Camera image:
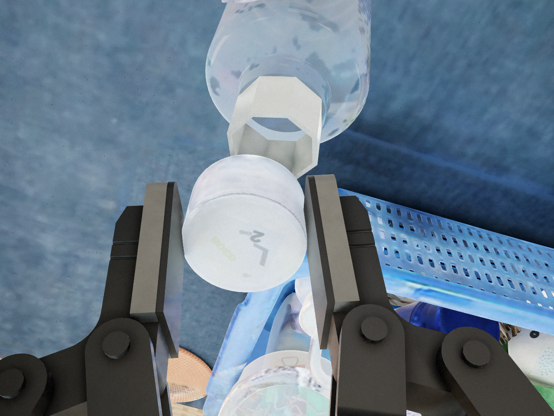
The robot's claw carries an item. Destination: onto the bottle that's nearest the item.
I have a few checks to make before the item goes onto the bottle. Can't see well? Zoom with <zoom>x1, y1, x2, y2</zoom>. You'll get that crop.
<zoom>130, 100, 360, 330</zoom>
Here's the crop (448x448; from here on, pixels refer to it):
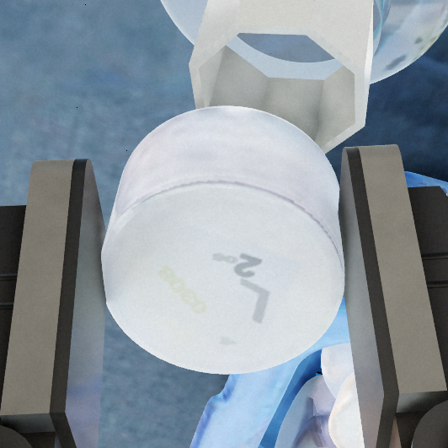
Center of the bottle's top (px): [276, 96]
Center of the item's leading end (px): [230, 199]
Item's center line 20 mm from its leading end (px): [222, 280]
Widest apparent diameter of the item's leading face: 219 px
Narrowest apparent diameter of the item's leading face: 182 px
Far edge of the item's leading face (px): [215, 284]
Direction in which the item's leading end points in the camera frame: [0.01, -0.56, 0.83]
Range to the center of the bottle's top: 15.6 cm

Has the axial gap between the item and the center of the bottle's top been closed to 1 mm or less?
No
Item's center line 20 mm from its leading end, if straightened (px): [207, 303]
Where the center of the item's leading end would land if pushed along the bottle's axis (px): [240, 152]

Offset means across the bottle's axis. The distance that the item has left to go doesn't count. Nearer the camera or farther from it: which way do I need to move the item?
Nearer the camera.

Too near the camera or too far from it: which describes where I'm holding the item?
Too far from it.

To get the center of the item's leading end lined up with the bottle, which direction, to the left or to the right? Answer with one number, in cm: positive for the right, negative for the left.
0.35

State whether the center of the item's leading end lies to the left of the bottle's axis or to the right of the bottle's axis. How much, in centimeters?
Left, 0.35 cm

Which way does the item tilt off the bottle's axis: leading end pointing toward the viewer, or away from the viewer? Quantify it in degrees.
Away, 14°

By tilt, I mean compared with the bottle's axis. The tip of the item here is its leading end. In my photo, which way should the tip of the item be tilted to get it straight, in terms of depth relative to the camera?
Toward the camera
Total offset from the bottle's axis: 1.34 cm
